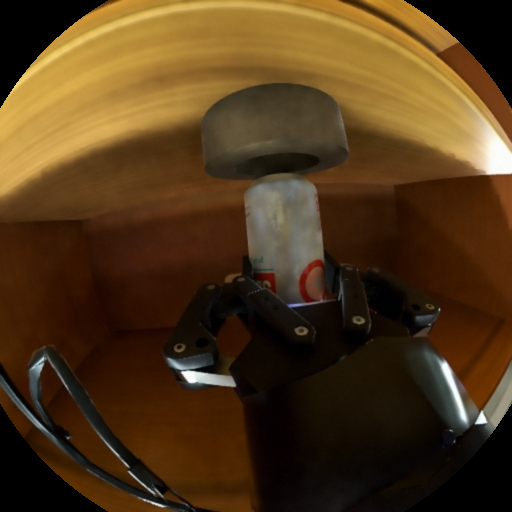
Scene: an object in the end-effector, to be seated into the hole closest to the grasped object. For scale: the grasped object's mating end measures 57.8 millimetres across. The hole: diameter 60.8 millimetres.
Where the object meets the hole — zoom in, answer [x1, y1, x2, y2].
[180, 110, 400, 330]
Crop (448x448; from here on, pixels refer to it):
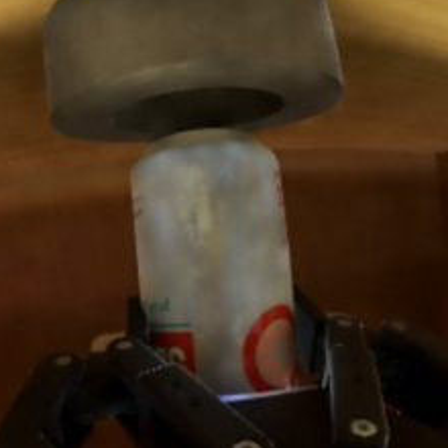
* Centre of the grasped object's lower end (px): (201, 149)
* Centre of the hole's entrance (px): (198, 113)
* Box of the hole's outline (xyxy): [111, 86, 285, 132]
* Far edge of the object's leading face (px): (203, 166)
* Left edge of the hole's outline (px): (113, 125)
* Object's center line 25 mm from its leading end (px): (208, 210)
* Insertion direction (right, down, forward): [-0.11, -0.98, -0.19]
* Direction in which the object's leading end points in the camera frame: [-0.09, -1.00, -0.01]
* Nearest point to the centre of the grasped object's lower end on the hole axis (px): (202, 140)
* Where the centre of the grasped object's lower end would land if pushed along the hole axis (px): (198, 125)

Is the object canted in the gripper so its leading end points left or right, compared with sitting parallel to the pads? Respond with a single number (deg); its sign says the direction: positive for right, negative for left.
-0.2

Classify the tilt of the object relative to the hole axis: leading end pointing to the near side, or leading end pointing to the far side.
Far side

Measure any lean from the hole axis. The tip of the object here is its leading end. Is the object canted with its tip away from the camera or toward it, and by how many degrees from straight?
Tip away from the camera, 10.3°

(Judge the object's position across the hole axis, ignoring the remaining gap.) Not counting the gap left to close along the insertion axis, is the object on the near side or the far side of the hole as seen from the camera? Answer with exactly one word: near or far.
far

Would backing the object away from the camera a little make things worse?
Yes
